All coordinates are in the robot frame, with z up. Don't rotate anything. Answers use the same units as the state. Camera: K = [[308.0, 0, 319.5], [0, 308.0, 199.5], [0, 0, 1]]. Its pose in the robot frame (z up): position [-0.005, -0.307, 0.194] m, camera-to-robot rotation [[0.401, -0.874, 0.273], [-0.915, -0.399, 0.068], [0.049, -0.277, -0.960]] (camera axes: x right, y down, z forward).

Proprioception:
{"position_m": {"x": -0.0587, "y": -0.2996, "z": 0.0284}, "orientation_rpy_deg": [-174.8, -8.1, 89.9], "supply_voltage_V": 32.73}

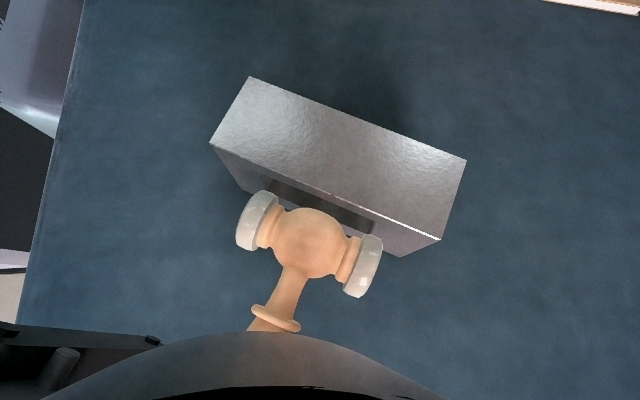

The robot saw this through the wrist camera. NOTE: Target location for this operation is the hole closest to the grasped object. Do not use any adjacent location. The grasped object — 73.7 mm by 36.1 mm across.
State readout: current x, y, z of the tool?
{"x": -0.0587, "y": -0.2996, "z": 0.0284}

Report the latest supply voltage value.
32.73 V

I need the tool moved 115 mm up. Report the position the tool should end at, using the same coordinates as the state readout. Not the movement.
{"x": -0.0587, "y": -0.2996, "z": 0.1434}
